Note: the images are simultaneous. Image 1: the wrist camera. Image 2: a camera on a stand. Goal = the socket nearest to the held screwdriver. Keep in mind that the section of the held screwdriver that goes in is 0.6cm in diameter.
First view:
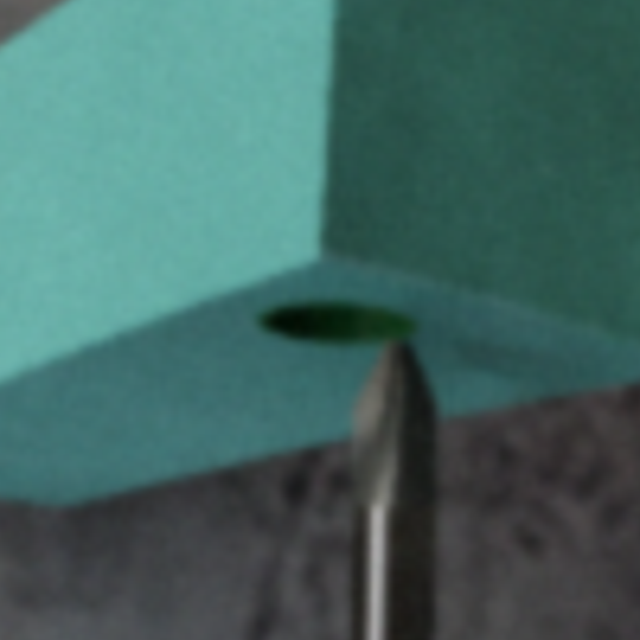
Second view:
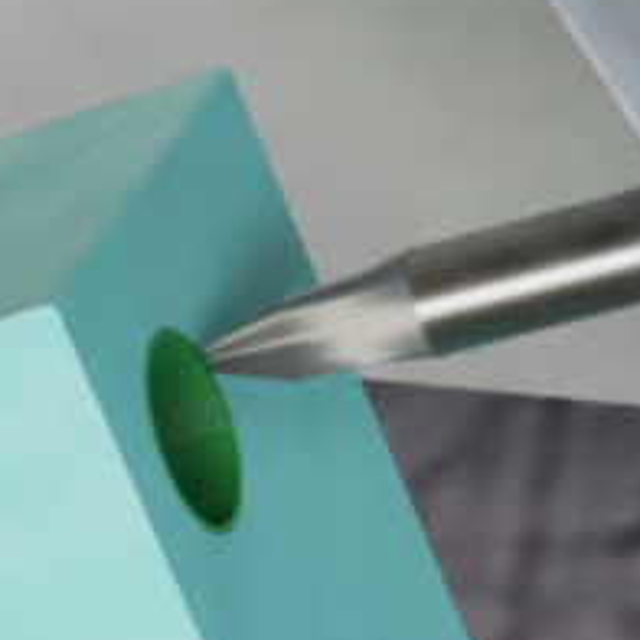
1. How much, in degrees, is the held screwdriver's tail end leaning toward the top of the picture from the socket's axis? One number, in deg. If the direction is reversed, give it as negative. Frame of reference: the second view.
-2

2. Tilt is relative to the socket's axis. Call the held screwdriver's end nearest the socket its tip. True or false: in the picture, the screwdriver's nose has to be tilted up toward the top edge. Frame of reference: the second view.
False

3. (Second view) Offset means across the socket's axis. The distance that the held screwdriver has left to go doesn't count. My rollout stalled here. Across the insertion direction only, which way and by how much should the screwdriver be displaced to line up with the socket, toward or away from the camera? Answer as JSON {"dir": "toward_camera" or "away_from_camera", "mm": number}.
{"dir": "toward_camera", "mm": 2.6}

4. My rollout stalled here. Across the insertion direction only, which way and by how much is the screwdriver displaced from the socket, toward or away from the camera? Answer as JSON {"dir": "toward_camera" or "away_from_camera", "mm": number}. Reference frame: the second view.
{"dir": "away_from_camera", "mm": 2.6}

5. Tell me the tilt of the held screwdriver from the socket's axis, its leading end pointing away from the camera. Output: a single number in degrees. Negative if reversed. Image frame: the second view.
-6

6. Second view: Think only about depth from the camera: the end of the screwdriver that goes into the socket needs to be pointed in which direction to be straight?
Away from the camera
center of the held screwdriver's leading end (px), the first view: (397, 342)
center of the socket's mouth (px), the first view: (337, 324)
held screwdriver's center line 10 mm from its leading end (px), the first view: (395, 481)
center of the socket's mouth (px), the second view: (194, 431)
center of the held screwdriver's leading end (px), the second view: (212, 359)
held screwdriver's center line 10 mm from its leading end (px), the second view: (391, 311)
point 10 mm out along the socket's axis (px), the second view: (366, 378)
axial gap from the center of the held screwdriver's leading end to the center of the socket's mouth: 1.1 mm
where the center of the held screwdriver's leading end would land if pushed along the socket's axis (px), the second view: (193, 365)
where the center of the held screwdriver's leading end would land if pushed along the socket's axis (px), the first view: (398, 327)

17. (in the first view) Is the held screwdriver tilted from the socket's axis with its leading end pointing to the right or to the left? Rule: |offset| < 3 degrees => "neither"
neither

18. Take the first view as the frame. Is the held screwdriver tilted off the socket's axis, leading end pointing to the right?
no

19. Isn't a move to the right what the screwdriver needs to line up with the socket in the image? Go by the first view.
No
